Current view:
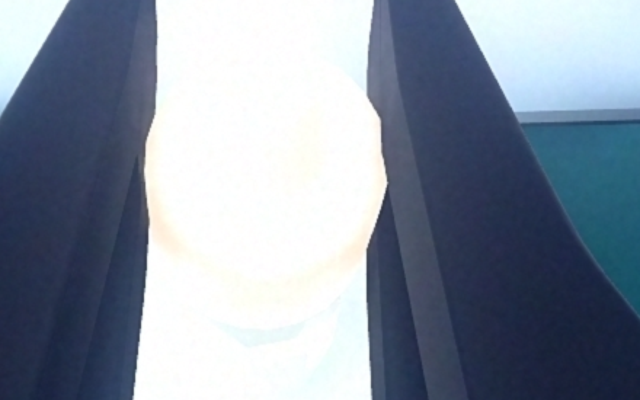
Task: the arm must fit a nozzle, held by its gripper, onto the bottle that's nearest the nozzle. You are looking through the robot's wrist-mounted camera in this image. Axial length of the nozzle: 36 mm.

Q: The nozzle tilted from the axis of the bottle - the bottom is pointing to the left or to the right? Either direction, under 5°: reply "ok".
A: ok
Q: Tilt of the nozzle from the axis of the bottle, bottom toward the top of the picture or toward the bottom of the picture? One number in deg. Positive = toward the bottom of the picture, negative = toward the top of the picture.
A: -3
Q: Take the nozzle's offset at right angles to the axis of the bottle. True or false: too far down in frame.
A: False
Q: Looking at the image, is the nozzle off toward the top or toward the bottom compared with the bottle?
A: It's off toward the top of the image.
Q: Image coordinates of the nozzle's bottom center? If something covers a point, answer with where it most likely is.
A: (259, 217)
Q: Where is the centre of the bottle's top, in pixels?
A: (259, 284)
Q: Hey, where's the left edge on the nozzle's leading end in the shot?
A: (149, 217)
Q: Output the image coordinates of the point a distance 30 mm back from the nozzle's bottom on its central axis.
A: (259, 104)
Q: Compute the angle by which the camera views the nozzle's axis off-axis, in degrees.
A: 13°
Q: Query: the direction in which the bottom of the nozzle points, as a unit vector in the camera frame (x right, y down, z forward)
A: [0.02, 0.40, 0.92]
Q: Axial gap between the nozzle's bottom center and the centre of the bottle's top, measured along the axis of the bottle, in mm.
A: Can't tell exactly from nearly end-on: roughly 0 to 10 mm. A look from the side would settle it.
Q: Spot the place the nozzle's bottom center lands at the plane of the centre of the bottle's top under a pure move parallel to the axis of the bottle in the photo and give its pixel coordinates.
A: (259, 240)
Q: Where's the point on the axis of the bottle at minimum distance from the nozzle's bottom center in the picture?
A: (259, 263)
